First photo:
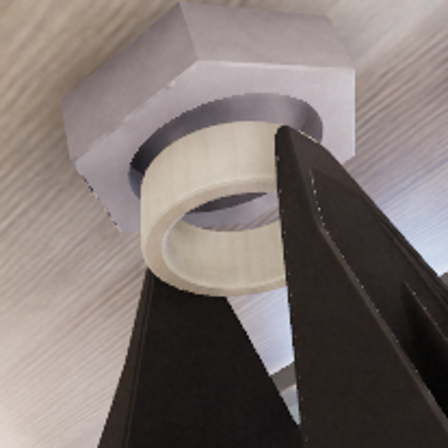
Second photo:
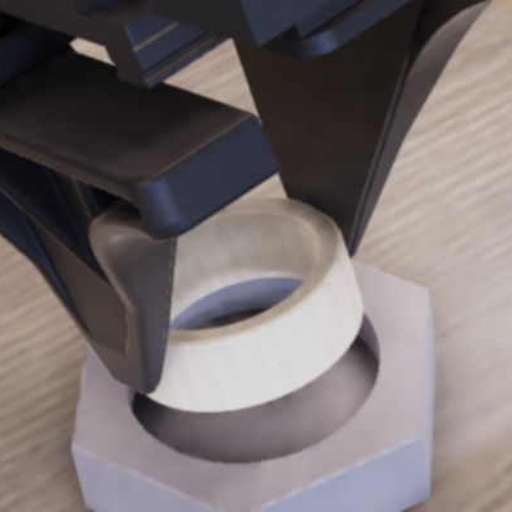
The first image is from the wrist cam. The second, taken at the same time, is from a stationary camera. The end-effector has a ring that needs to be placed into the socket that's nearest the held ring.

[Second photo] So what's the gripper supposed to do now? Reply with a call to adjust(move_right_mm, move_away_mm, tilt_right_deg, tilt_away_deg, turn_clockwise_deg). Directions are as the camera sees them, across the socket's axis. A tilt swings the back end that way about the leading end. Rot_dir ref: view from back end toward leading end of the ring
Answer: adjust(0.0, 0.0, 6, -11, 0)
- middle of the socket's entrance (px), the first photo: [228, 159]
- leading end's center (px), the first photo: [238, 187]
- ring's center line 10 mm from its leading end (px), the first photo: [243, 225]
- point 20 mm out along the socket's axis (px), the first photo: [254, 236]
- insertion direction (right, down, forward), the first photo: [-0.29, -0.77, 0.56]
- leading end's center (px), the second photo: [246, 335]
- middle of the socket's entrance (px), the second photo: [251, 365]
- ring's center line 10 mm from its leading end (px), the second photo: [230, 289]
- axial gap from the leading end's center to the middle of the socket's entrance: 7.8 mm
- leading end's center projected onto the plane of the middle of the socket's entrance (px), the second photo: [251, 365]
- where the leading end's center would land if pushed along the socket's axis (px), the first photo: [228, 159]
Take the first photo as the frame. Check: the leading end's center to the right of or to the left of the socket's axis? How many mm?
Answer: 0.0 mm
